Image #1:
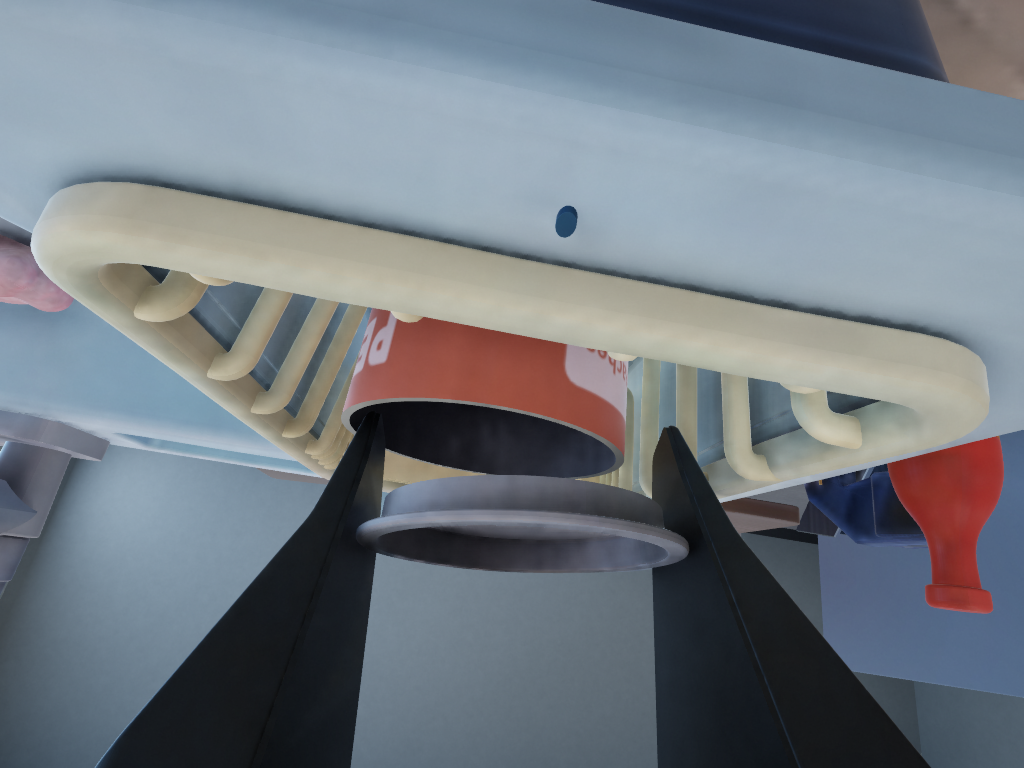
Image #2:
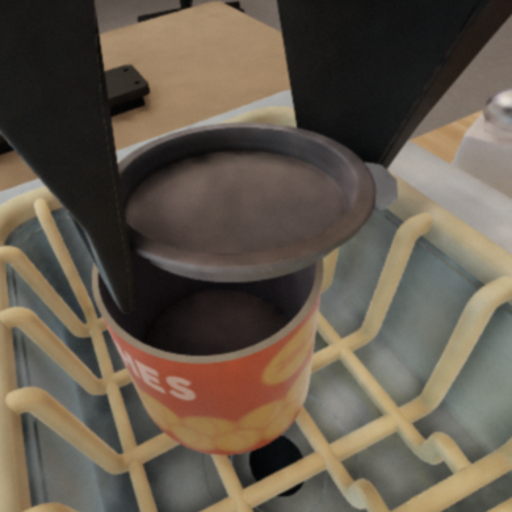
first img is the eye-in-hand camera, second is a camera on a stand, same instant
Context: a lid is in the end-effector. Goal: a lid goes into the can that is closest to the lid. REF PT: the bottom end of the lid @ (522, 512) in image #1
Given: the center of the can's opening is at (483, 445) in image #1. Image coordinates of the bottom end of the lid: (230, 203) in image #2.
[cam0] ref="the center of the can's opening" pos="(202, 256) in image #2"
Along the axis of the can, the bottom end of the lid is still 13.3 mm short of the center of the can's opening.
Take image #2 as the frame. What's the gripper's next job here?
Swing the lid's rear end 2.3° left and 7.4° toward the camera, pivoting on its leading end. Move the lid 9 mm left and 5 mm toward the camera. Then slide it straight in.
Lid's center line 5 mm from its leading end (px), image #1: (521, 536)
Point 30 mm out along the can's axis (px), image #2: (188, 170)
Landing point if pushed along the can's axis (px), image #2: (234, 238)
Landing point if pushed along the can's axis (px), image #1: (530, 452)
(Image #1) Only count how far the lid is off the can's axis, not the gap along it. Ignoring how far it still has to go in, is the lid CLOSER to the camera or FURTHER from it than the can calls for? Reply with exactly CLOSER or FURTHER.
CLOSER
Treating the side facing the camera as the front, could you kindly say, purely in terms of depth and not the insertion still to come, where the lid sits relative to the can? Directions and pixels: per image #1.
In front of it
